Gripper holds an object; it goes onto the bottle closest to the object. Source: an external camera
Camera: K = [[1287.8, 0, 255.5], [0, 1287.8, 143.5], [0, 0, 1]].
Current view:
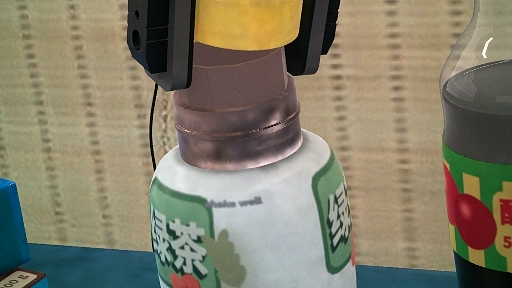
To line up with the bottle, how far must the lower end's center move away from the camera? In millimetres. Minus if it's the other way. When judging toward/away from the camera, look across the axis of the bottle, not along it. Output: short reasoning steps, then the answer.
Lower end at (234, 24), bottle at (228, 49)
Gap along the axis ≈ 7.4 mm
Pushed straight on, it lands at (237, 46)
Its miss has a component of 1.5 px further from the camera
Scale that way ≈ 0.95 px/mm
Offset = 1.5 / 0.95 = 1.6 mm
So: -1.6
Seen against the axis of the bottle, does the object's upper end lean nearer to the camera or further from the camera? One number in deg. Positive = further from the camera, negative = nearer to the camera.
-7
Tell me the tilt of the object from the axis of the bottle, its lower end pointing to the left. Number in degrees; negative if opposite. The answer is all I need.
13
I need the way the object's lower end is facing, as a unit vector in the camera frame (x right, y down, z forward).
[-0.12, 0.88, 0.46]
